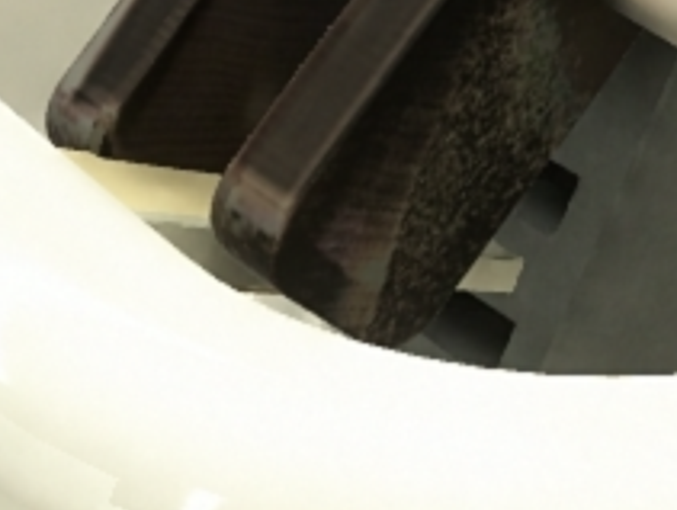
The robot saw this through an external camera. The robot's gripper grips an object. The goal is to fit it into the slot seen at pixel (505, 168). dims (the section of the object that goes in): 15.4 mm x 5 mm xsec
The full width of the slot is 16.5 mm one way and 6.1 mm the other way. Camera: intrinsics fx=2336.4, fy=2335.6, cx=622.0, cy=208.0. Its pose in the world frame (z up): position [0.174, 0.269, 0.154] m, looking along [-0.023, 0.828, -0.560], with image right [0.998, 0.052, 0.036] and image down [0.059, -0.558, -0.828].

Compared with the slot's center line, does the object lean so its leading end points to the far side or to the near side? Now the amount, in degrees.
8.3° to the far side

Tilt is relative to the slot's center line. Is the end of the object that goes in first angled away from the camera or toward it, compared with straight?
away

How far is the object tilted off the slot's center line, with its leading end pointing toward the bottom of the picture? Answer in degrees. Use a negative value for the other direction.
-1.1

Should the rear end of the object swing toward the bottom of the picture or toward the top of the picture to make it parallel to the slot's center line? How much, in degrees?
1.1° up

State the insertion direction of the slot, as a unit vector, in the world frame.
[0.62, 0.61, -0.49]

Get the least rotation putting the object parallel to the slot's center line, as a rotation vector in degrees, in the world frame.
[-2, -4, -7]

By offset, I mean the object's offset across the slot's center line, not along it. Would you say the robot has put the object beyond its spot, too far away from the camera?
No

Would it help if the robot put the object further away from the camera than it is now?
Yes

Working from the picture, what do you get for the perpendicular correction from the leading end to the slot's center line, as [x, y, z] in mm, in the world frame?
[-2.6, 6.4, 4.7]

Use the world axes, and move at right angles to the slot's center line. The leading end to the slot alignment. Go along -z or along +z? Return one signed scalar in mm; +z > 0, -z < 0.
4.7

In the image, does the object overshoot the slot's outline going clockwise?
No.

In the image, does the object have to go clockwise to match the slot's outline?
Yes.

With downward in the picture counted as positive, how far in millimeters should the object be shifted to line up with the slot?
-7.2 mm
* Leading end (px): (466, 247)
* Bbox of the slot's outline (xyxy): [439, 111, 576, 234]
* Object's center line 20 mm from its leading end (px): (316, 233)
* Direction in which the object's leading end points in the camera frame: [0.52, 0.07, 0.85]
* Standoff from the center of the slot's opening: 7.8 mm
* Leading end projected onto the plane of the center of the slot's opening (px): (528, 255)
